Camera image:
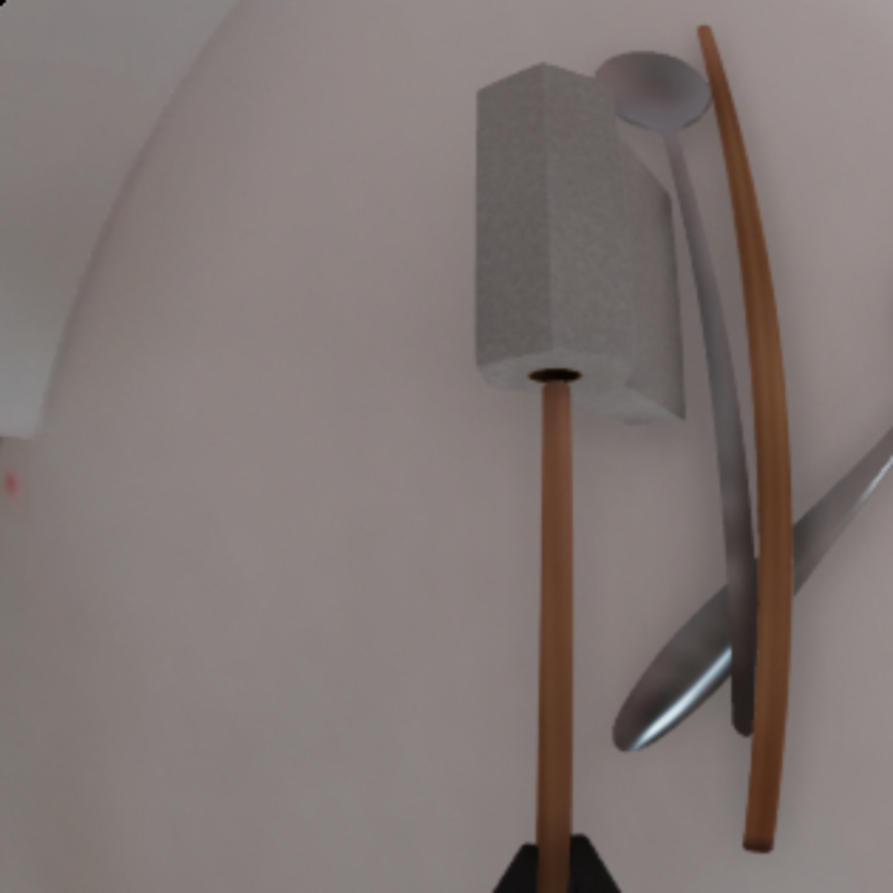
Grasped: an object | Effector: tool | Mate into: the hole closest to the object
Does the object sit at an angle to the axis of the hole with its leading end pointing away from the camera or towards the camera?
Towards
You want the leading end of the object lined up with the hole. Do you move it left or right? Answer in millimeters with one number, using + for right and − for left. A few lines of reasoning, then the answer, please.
Leading end at (556, 382), hole at (555, 376)
Gap along the axis ≈ 1.7 mm
Pushed straight in, it lands at (556, 373)
Its miss has a component of 1.3 px right
Scale that way ≈ 6.07 px/mm
Offset = 1.3 / 6.07 = 0.2 mm
Answer: -0.2
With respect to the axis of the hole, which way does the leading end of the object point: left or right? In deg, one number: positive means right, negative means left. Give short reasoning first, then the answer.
Leading end at (556, 382)
50 mm back along its center line: (556, 678)
If it were straight, that would be at (559, 680)
The difference has a component of 3.7 px left
At about 5.89 px/mm, that's 3.7 / 5.89 = 0.6 mm
Its rear end leans asin(0.6 / 50) = 1° that way, so its leading end points right
Answer: 1
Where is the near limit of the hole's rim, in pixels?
(554, 368)
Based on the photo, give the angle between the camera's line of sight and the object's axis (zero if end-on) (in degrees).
76
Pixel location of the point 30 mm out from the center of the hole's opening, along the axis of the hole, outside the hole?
(557, 550)
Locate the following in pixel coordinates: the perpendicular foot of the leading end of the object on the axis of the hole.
(555, 385)
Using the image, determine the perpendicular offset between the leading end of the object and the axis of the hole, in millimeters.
1.6
